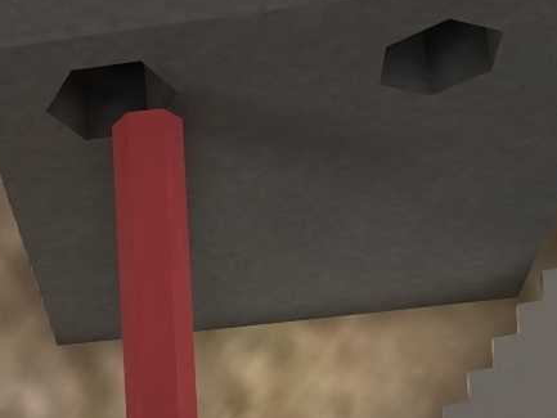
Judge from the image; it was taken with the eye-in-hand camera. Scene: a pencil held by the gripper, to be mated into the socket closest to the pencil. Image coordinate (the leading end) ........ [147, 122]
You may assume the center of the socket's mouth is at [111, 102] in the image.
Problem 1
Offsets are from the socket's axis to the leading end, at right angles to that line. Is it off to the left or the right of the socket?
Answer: right
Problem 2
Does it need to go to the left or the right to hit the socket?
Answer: left
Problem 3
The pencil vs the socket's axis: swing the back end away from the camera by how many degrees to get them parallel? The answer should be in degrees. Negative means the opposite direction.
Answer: -10
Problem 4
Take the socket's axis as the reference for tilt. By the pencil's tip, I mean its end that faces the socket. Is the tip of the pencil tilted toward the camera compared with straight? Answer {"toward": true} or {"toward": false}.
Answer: {"toward": true}
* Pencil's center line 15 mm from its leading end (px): [155, 296]
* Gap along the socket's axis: 2.2 mm
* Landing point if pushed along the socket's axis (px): [145, 99]
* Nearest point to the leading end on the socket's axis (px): [113, 125]
